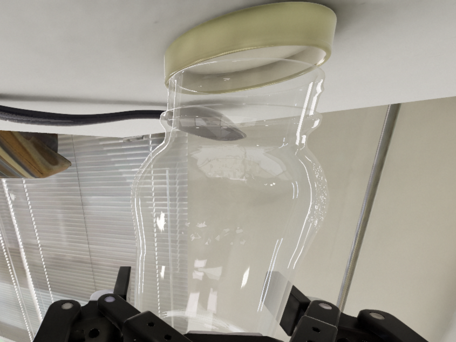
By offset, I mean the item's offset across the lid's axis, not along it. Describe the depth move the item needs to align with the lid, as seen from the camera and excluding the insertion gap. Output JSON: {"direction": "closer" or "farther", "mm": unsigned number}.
{"direction": "farther", "mm": 11}
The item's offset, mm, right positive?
1 mm
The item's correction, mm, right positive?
-1 mm
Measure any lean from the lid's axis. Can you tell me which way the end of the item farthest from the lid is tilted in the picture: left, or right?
Left
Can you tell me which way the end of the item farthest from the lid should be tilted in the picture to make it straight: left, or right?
Right
